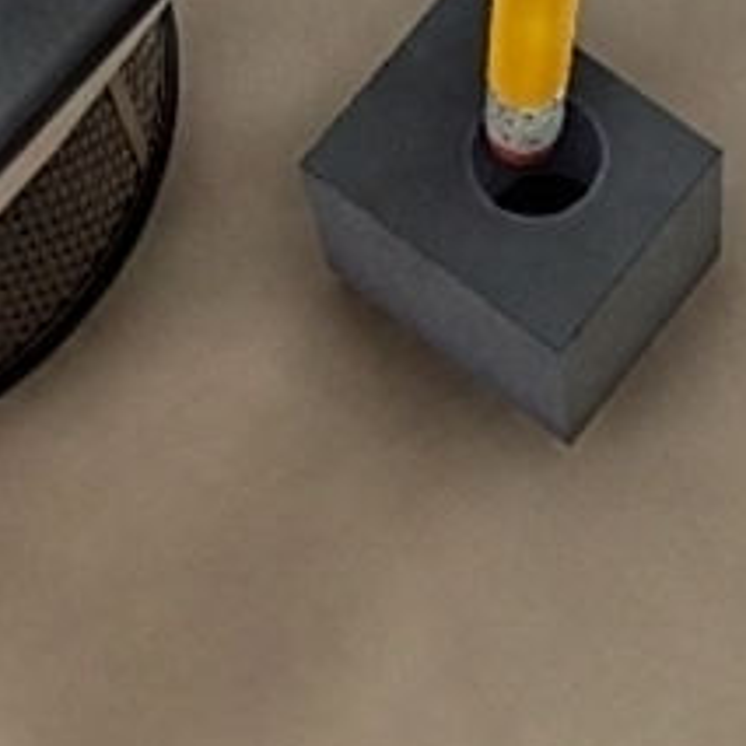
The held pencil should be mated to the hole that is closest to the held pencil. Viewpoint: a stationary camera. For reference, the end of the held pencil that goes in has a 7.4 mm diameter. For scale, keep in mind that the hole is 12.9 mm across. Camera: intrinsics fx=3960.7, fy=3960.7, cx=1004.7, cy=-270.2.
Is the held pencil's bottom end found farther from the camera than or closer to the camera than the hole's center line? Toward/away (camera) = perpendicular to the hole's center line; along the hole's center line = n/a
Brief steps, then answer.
Bottom at (522, 133), hole at (536, 154)
Gap along the axis ≈ 1.5 mm
Pushed straight in, it lands at (522, 138)
Its miss has a component of 18.0 px farther from the camera
Scale that way ≈ 9.68 px/mm
Offset = 18.0 / 9.68 = 1.9 mm
So: farther

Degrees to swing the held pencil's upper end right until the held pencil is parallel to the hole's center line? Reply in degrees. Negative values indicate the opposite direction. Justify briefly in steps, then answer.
Bottom at (522, 133)
30 mm back along its center line: (533, 23)
If it were straight, that would be at (509, 27)
The difference has a component of 24.0 px right
At about 11.06 px/mm, that's 24.0 / 11.06 = 2.2 mm
Its upper end leans asin(2.2 / 30) = 4° that way, so its bottom points left
So: -4
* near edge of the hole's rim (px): (543, 216)
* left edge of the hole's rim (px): (470, 162)
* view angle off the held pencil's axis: 19°
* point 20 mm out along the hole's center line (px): (528, 86)
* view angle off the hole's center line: 18°
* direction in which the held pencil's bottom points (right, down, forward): [-0.14, 0.42, 0.89]
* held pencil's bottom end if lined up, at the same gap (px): (535, 149)
